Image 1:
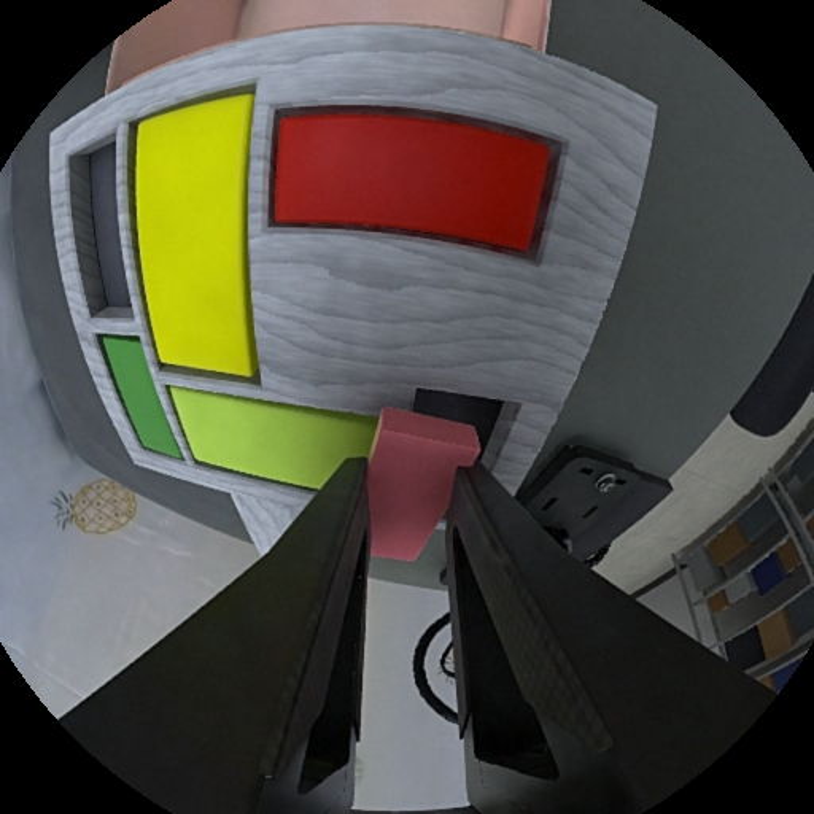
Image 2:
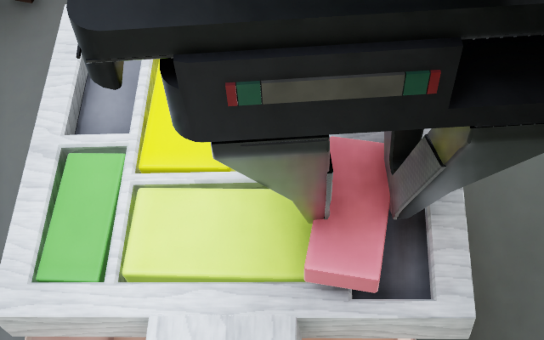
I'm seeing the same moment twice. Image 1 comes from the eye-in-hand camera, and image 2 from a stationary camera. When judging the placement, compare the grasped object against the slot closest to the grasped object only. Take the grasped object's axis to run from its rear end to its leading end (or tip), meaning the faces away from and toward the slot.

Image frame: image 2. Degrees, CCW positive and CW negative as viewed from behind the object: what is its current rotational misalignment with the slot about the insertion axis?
-8°
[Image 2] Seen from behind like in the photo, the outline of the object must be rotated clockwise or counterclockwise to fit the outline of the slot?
counterclockwise
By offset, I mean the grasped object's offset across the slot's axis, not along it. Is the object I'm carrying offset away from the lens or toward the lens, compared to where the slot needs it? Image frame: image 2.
It's offset toward the lens.
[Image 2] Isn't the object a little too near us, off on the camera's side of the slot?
Yes
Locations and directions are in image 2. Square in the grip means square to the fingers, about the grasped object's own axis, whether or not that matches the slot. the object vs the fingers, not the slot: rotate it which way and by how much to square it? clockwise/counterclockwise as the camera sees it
counterclockwise, 14°
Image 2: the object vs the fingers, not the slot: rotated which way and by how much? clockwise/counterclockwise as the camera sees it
clockwise, 14°
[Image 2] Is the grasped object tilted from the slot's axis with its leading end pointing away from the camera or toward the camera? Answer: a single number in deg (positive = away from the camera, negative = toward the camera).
-4
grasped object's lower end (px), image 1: [401, 487]
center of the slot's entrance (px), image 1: [445, 471]
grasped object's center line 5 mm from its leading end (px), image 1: [401, 503]
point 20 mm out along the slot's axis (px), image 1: [447, 543]
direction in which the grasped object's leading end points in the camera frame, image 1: [-0.02, -0.56, 0.83]
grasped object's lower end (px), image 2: [351, 217]
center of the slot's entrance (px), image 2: [389, 221]
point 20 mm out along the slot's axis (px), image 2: [390, 185]
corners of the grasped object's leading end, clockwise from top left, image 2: [329, 150], [394, 159], [377, 294], [303, 282]
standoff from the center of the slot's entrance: 5.3 mm
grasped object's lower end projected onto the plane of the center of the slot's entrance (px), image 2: [352, 226]
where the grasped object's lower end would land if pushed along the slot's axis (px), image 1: [403, 470]
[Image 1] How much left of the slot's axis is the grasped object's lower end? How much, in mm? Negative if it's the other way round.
10.4
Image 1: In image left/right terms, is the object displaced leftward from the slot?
Yes
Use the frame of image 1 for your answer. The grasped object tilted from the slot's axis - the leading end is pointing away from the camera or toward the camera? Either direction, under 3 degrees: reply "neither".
away
